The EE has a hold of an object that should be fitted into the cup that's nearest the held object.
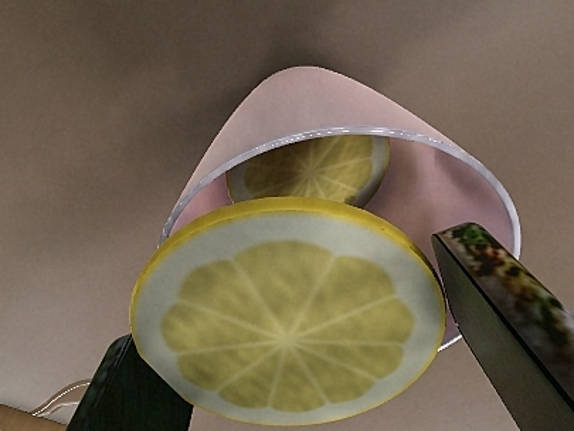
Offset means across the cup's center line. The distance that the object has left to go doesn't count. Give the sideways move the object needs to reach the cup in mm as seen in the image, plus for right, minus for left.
+10.2 mm
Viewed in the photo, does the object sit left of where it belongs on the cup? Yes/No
Yes
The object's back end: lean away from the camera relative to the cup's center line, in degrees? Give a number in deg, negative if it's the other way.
-5.8
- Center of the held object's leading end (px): (286,324)
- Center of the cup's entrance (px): (333,291)
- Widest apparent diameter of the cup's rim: 354 px
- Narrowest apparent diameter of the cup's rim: 239 px
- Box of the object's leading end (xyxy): [135, 194, 439, 409]
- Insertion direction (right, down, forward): [-0.01, -0.55, 0.83]
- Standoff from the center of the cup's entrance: 7.7 mm
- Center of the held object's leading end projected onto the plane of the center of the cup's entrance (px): (285,292)
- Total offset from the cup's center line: 10.3 mm
